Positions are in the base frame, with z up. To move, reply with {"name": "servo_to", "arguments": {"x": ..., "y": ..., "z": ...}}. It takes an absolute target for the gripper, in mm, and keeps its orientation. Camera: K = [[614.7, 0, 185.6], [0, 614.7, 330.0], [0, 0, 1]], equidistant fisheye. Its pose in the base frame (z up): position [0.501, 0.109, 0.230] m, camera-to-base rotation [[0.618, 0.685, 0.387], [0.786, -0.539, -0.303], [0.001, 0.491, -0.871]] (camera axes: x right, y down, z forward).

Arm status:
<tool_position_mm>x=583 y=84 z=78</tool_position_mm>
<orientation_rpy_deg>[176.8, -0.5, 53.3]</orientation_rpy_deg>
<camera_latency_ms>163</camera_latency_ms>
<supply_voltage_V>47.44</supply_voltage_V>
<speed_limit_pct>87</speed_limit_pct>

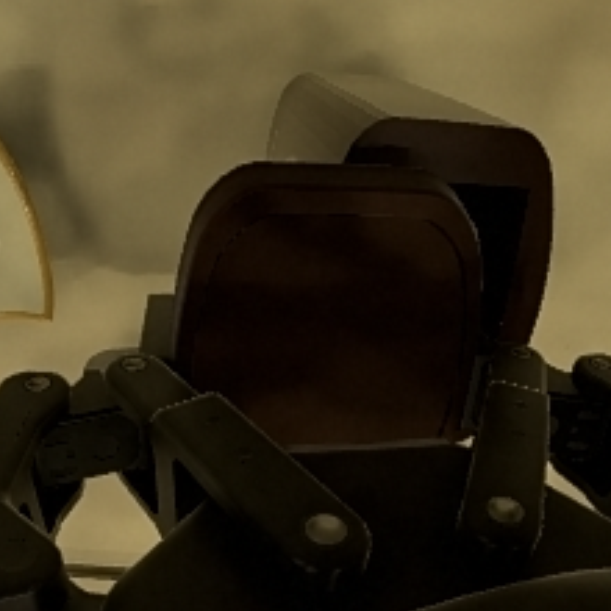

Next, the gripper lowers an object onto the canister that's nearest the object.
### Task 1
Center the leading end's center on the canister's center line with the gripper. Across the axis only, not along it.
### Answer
{"name": "servo_to", "arguments": {"x": 592, "y": 115, "z": 78}}
